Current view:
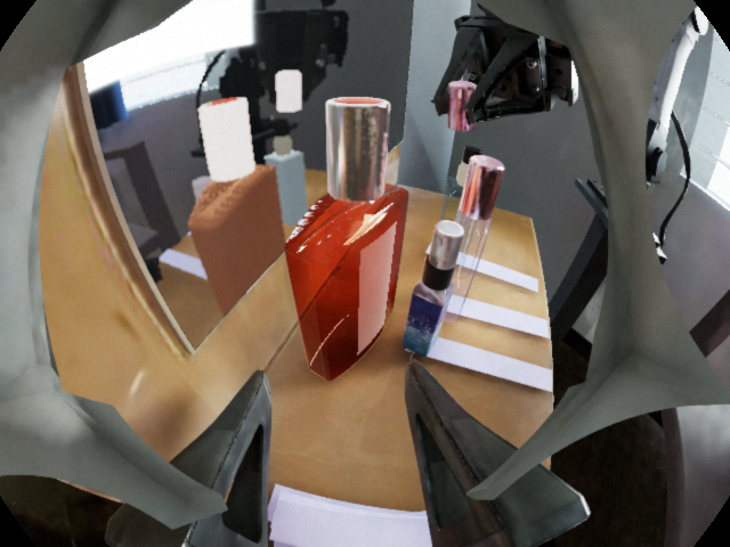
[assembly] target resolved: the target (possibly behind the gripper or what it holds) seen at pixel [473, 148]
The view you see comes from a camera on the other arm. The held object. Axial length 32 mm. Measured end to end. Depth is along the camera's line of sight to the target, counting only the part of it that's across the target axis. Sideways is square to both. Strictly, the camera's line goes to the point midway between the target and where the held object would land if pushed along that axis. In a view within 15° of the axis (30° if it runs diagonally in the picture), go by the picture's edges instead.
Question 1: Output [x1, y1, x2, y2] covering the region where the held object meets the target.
[400, 60, 520, 180]
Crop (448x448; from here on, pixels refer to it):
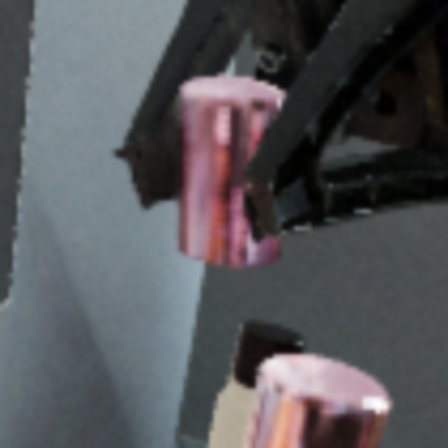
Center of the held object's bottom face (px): (227, 250)
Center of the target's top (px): (273, 331)
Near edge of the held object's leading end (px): (224, 266)
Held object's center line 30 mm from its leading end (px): (234, 90)
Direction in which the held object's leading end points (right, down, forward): [0.09, 0.69, 0.72]
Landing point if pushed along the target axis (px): (215, 321)

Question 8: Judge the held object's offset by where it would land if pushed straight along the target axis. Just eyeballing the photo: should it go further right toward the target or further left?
It should go further right.

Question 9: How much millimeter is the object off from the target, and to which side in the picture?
10.8 mm to the left

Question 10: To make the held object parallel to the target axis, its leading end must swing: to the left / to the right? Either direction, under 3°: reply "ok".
Left

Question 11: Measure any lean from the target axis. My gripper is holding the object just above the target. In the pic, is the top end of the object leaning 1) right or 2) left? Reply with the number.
2

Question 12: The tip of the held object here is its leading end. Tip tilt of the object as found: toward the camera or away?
As found, the tip is tilted 7° away from the camera.
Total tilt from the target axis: 9°
